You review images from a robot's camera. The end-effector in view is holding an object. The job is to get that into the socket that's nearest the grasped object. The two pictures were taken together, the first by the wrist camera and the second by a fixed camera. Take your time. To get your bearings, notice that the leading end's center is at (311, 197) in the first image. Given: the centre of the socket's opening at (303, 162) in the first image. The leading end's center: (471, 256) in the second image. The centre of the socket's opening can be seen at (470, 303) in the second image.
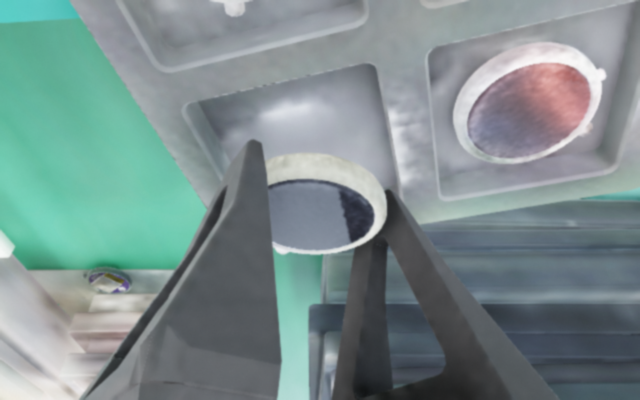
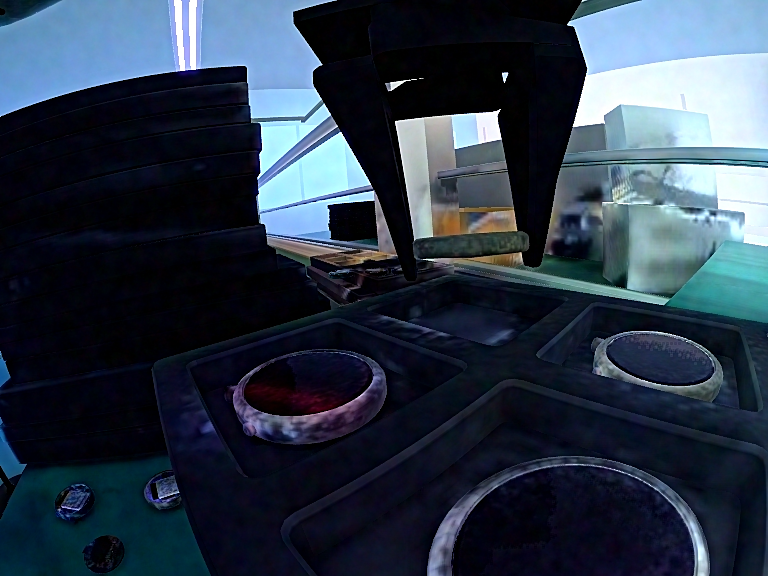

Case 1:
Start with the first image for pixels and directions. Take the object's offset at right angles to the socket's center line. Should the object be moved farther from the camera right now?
Yes

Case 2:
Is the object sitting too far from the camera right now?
No

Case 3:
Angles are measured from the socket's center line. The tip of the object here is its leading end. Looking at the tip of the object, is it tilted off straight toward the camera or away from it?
Toward

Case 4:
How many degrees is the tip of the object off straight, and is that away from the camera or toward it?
6.7°, toward the camera

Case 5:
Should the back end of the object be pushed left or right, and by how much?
Right, 2.3°

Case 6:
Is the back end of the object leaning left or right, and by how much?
Left, 2.3°
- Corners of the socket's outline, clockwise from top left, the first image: (178, 105), (377, 60), (404, 208), (253, 233)
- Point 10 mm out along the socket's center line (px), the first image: (303, 183)
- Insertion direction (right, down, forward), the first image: [-0.01, -0.74, 0.68]
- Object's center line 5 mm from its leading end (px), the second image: (470, 243)
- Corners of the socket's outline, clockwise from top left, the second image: (363, 308), (454, 279), (570, 297), (498, 347)
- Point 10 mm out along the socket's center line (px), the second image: (470, 280)
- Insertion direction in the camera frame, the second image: [0.08, 0.97, 0.24]
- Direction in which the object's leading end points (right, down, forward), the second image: [0.09, 0.99, 0.12]
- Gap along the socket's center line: 20.6 mm
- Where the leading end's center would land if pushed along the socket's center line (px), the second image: (472, 307)
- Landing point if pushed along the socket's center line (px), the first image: (311, 152)
